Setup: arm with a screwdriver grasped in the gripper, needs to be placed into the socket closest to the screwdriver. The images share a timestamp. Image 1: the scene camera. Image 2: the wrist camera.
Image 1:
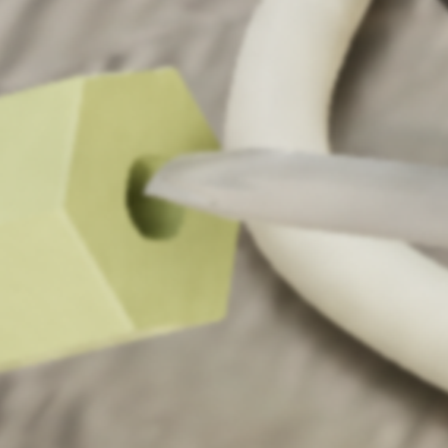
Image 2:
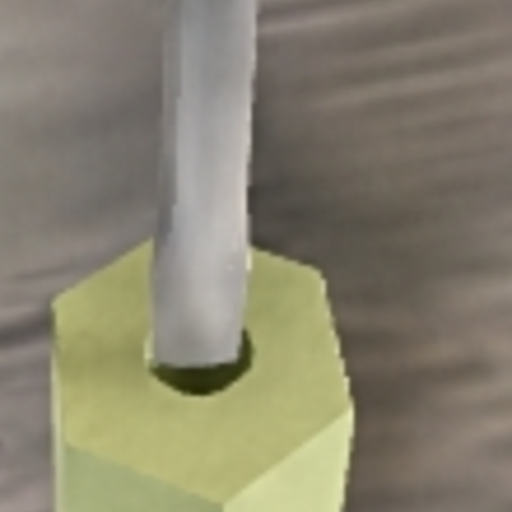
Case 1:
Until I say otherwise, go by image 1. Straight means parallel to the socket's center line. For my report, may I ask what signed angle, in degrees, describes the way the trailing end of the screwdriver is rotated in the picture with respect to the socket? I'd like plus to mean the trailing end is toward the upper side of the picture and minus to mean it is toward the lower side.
-17.9°

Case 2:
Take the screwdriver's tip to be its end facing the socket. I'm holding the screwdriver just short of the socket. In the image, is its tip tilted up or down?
Up

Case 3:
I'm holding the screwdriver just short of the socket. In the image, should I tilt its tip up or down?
Down

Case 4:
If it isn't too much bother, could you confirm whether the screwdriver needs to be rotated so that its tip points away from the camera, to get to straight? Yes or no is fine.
Yes

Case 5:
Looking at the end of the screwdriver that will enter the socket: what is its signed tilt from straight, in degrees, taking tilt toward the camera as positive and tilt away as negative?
5.1°

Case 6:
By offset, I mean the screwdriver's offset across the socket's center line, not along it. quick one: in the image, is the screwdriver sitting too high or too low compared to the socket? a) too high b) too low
a

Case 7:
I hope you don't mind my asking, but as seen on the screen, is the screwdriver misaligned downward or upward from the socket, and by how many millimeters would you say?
Upward, 2 mm

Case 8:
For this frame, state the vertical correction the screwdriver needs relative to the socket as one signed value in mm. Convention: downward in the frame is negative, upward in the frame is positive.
-2 mm
